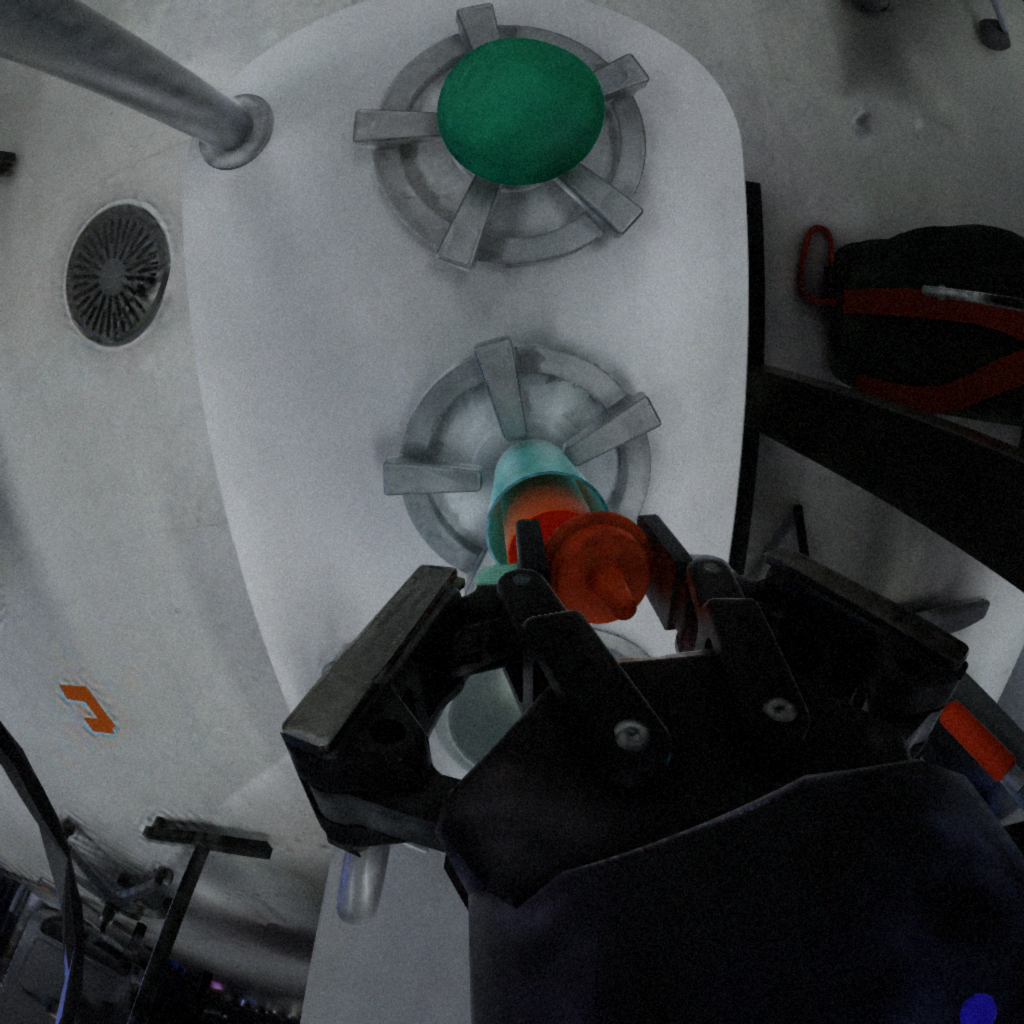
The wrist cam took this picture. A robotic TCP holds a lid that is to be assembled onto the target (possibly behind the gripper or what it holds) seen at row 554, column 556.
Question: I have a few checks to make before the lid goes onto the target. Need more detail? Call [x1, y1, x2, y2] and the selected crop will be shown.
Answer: [400, 400, 680, 680]
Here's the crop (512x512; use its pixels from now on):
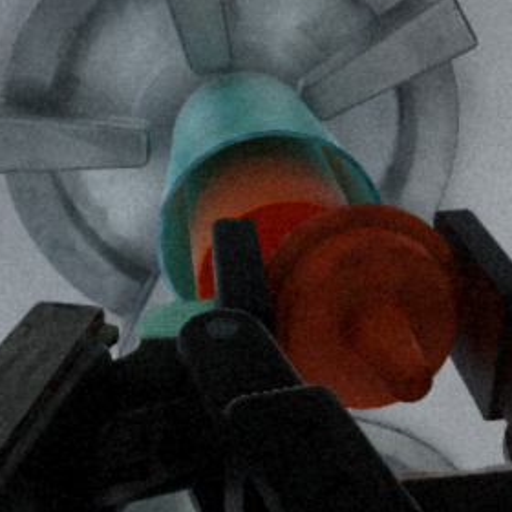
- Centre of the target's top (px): [286, 282]
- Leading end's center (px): [357, 305]
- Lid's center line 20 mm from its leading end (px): [392, 354]
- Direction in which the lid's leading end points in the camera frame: [-0.11, -0.26, 0.96]
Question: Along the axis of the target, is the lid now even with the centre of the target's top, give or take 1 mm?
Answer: No
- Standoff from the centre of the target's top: 27.3 mm
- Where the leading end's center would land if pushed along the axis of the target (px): [330, 237]
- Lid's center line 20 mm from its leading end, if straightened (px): [383, 370]
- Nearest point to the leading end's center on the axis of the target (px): [306, 355]
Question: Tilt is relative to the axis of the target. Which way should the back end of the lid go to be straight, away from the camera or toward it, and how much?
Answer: Away from the camera, 6 degrees.
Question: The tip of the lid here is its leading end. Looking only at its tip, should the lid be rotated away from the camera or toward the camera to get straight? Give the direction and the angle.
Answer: Toward the camera, 6°
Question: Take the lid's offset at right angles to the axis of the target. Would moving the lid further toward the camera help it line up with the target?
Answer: No
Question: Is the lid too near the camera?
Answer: Yes
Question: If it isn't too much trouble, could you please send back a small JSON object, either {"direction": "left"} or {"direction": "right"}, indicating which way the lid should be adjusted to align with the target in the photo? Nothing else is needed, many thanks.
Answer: {"direction": "left"}
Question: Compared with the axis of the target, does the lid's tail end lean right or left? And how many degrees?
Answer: 6 degrees right
